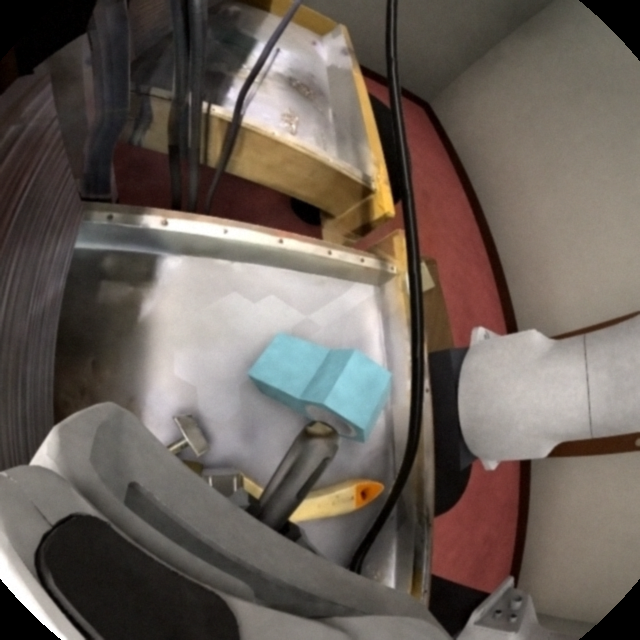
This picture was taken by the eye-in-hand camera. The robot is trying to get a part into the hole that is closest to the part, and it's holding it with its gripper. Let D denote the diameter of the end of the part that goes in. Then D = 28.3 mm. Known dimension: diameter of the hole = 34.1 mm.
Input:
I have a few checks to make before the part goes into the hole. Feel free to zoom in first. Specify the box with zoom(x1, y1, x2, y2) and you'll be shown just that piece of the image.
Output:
zoom(240, 380, 410, 550)
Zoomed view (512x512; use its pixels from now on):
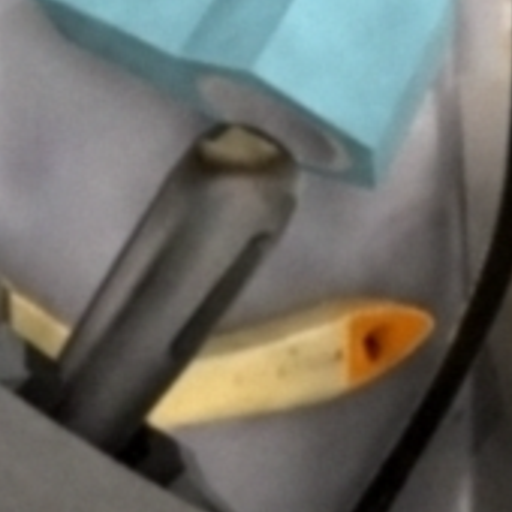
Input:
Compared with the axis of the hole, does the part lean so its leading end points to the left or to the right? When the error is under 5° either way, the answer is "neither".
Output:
neither
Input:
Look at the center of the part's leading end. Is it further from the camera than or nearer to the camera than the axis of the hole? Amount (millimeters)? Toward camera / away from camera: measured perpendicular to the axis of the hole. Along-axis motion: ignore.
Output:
Hard to tell from this view: somewhere between 8.0 mm nearer and 4.0 mm further. A closer look or another angle would help.
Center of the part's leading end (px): (267, 136)
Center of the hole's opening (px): (272, 125)
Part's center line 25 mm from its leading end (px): (207, 230)
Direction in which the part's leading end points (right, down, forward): [0.51, -0.69, 0.50]
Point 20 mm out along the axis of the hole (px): (227, 199)
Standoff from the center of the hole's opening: 3.9 mm
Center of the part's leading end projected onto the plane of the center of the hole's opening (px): (276, 121)
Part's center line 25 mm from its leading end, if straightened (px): (209, 231)
